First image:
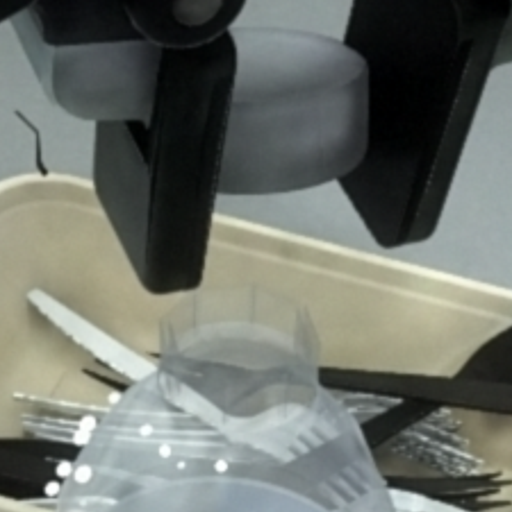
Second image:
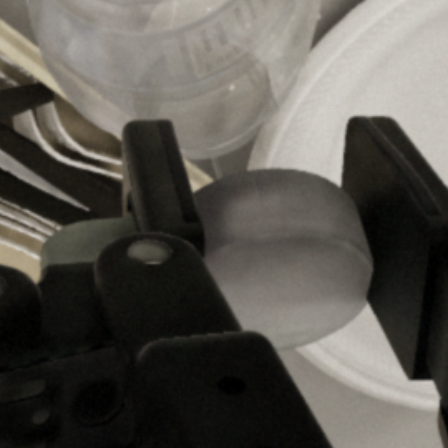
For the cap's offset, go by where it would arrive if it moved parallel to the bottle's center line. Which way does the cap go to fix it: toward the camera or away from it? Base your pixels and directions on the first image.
Away from the camera, 2.6 mm.
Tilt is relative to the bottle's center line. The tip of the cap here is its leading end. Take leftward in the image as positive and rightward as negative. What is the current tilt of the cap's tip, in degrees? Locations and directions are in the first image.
-6°
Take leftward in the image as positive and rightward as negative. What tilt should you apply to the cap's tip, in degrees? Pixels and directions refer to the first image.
6°
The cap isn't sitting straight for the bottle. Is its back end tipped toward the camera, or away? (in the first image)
Away
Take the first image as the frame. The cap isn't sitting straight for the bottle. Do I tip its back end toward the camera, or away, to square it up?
Toward
